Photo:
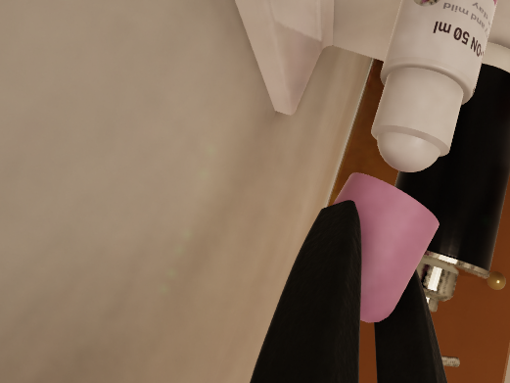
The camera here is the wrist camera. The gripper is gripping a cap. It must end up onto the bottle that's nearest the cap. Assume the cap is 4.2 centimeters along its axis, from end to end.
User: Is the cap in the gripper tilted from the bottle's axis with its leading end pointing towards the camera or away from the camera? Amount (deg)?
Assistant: Away, 4°
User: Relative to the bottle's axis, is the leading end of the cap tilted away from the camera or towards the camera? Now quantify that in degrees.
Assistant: Away, 4°
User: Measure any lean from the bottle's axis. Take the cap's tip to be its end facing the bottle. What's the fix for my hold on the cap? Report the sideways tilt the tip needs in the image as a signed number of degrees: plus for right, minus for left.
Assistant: -14°
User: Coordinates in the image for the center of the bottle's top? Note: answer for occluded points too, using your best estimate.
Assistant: (401, 169)
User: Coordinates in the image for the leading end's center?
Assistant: (393, 200)
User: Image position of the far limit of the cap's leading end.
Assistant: (390, 209)
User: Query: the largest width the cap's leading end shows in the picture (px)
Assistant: 102 px
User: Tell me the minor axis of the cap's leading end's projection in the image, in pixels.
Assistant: 22 px
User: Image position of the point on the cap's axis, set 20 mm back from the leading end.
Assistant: (366, 248)
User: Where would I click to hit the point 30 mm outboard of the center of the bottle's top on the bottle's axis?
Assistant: (379, 249)
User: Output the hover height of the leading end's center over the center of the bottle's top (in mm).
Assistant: 11.7 mm
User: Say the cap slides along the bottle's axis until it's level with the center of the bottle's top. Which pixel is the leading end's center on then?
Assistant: (401, 170)
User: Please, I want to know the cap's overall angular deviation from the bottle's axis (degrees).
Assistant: 14°
